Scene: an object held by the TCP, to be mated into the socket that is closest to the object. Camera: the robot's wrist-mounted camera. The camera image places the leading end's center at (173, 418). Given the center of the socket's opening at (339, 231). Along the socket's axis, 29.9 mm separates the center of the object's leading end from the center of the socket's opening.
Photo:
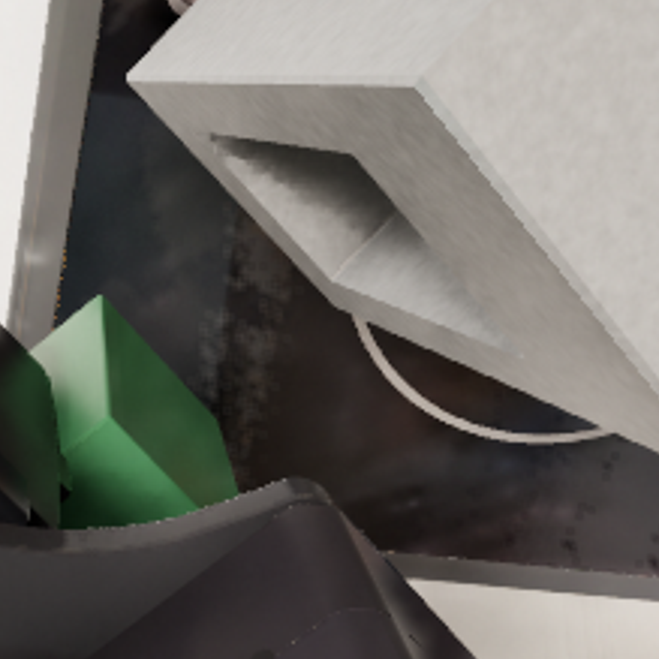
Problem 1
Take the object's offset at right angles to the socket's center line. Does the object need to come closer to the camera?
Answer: Yes.

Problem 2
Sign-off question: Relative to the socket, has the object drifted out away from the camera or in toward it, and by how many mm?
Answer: Out away from the camera, 3.4 mm

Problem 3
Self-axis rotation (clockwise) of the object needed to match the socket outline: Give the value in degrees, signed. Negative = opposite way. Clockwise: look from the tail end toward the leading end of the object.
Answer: 4

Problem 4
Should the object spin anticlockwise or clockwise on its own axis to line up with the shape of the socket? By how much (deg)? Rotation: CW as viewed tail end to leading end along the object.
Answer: 4° clockwise

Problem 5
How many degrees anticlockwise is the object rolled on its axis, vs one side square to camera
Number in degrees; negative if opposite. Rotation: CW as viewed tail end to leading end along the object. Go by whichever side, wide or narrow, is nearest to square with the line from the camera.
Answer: -24

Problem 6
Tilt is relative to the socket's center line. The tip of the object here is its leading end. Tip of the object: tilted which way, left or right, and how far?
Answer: 9° to the right

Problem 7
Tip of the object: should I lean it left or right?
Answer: Left.

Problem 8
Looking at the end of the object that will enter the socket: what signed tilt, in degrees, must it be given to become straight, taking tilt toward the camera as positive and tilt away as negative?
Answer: -12°

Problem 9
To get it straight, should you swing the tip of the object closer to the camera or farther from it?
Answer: farther
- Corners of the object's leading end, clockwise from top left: (100, 291), (218, 420), (265, 578), (109, 414)
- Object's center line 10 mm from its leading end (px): (111, 466)
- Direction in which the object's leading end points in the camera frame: [0.76, -0.62, -0.20]
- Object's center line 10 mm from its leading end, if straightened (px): (117, 478)
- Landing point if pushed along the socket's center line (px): (340, 240)
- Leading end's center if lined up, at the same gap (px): (168, 414)
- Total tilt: 15°
